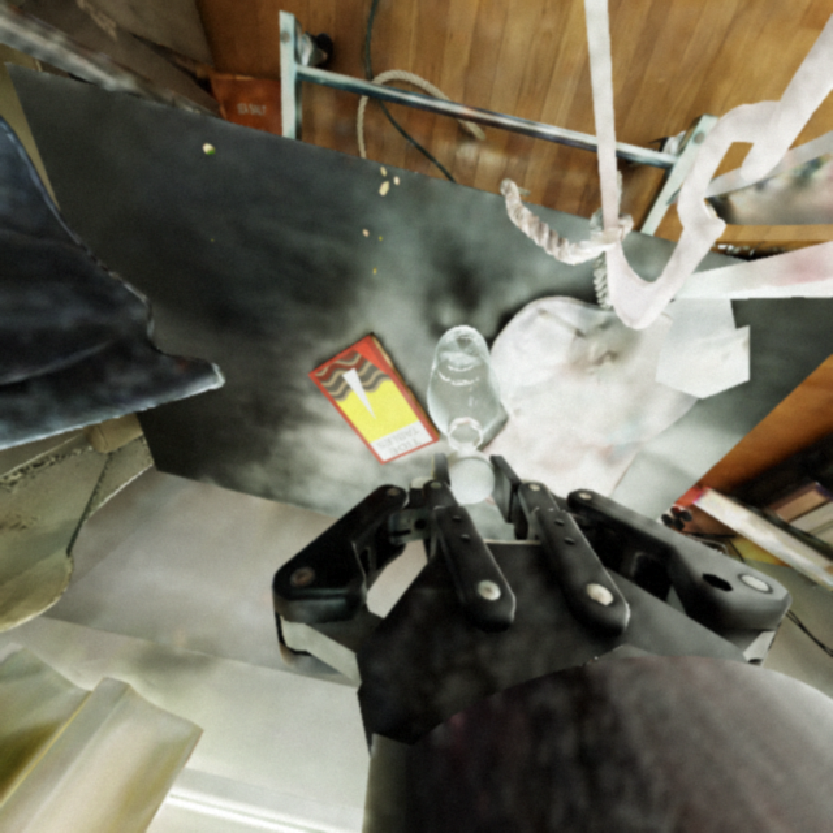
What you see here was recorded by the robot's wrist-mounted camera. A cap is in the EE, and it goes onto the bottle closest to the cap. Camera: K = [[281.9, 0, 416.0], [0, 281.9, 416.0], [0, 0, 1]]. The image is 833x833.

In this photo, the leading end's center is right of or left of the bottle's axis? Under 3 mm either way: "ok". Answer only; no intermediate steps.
ok

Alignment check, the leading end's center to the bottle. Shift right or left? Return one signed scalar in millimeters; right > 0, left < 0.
-0.2

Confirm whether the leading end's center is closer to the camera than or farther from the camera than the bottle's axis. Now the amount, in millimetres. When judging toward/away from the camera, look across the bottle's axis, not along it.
Farther, 0.4 mm

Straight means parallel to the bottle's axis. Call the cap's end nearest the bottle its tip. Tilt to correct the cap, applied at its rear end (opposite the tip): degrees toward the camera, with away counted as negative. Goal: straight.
-15°

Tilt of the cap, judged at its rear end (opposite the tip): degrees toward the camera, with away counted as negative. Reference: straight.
15°

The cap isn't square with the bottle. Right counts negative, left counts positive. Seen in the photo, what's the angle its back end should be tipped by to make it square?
9°

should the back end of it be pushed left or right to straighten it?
left
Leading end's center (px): (466, 471)
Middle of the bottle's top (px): (464, 438)
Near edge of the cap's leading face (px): (464, 447)
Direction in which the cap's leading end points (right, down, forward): [-0.01, -0.26, 0.96]
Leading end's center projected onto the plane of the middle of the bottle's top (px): (465, 438)
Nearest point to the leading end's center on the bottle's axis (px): (465, 470)
